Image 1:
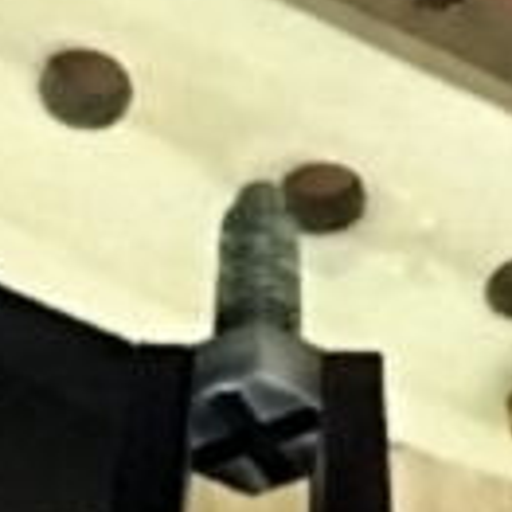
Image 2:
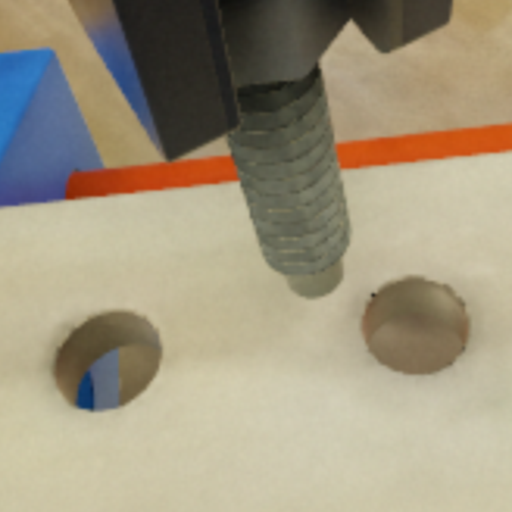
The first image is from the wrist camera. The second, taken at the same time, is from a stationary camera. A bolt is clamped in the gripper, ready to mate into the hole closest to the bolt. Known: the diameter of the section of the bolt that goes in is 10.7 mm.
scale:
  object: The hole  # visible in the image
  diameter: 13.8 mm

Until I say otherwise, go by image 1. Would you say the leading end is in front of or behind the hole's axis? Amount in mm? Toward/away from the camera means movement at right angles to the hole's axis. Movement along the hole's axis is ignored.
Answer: In front, 8.4 mm
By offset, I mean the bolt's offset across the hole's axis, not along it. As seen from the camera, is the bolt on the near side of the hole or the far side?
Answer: near
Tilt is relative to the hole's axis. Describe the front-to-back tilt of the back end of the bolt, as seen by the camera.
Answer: Leaning toward the camera
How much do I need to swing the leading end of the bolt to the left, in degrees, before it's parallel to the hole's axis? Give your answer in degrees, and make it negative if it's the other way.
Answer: 0
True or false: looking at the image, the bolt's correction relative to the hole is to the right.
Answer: True
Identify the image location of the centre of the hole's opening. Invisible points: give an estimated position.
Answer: (321, 199)
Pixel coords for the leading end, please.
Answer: (260, 199)
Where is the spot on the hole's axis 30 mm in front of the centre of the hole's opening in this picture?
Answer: (328, 328)
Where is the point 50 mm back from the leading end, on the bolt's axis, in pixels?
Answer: (254, 432)
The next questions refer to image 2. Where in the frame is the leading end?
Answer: (315, 275)
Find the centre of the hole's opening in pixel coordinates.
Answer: (415, 323)
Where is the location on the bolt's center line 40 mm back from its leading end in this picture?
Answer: (254, 31)
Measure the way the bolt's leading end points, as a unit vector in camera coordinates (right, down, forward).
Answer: [0.10, 0.70, 0.71]
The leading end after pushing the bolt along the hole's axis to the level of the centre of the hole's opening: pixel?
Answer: (322, 317)
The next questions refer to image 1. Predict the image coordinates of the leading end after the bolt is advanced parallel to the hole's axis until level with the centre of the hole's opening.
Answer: (260, 157)
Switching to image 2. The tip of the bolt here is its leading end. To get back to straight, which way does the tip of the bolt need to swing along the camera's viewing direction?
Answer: Away from the camera
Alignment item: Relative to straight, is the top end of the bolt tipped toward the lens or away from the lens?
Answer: The top end is tipped 4° away from the lens.
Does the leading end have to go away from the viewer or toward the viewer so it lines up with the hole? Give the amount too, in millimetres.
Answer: Toward, 2.3 mm
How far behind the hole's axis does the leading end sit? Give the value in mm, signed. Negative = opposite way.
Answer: 2.3
